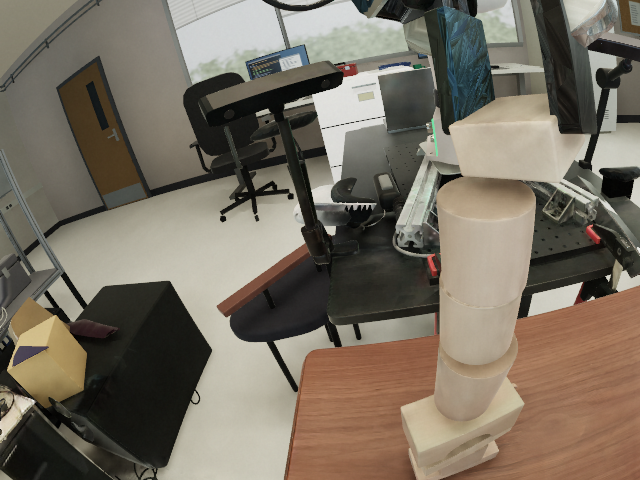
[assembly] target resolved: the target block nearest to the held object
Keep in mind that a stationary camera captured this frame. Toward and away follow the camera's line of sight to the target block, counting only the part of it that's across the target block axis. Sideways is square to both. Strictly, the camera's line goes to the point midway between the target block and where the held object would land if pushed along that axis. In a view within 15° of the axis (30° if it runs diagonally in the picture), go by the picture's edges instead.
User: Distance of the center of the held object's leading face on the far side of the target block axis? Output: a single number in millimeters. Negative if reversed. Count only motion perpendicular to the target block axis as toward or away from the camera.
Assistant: +8.0

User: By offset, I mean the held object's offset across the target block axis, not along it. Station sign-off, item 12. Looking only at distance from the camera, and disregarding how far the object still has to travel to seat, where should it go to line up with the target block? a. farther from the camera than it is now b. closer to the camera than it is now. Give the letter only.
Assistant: b

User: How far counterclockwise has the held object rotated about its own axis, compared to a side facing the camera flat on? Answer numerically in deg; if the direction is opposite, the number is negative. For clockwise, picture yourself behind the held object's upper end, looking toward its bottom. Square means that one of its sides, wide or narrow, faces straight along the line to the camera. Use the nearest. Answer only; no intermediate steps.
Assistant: -25

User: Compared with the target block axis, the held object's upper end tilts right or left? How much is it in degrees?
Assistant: left, 10 deg

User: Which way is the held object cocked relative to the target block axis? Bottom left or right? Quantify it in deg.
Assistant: right, 10 deg

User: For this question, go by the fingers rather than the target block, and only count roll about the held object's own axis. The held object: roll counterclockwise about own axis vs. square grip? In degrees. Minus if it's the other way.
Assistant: 0

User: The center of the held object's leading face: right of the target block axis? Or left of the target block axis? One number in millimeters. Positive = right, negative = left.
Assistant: +12.1

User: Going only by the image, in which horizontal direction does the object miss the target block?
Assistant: Rightward

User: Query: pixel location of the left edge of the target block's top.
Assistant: (436, 191)

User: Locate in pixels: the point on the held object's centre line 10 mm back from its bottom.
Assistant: (521, 123)

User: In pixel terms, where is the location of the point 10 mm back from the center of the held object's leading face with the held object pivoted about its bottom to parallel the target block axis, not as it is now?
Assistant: (527, 123)

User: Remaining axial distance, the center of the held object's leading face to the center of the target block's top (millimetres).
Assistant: 7.9 mm

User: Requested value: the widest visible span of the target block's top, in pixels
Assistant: 100 px

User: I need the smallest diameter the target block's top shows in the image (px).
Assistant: 46 px

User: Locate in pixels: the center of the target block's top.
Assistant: (486, 193)

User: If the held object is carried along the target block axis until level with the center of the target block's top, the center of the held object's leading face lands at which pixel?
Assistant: (527, 183)

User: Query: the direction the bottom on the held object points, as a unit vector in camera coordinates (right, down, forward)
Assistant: [0.39, 0.82, 0.41]

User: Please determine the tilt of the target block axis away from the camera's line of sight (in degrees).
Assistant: 64 deg

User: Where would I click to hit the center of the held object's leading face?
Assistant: (527, 157)
